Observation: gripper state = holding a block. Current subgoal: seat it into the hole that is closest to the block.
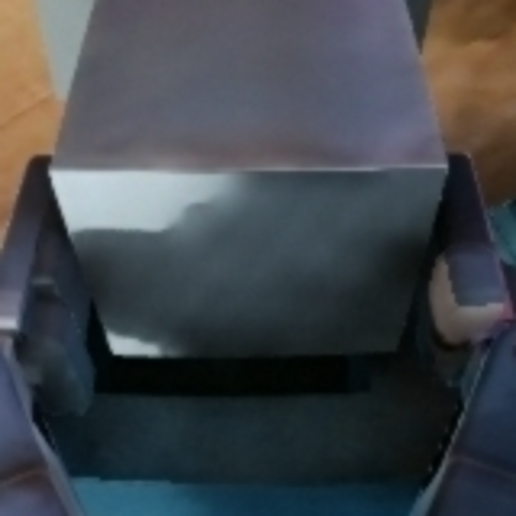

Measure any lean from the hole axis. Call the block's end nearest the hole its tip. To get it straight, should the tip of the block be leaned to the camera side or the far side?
Lean it 2° to the far side.

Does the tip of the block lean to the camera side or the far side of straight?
It leans to the camera side, by 2°.

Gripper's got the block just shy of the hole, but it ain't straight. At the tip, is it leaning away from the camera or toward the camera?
Toward

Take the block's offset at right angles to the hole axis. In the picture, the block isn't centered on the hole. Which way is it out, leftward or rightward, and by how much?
Rightward, 7.6 mm

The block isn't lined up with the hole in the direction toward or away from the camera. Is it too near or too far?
Too far

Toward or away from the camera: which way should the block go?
Toward the camera
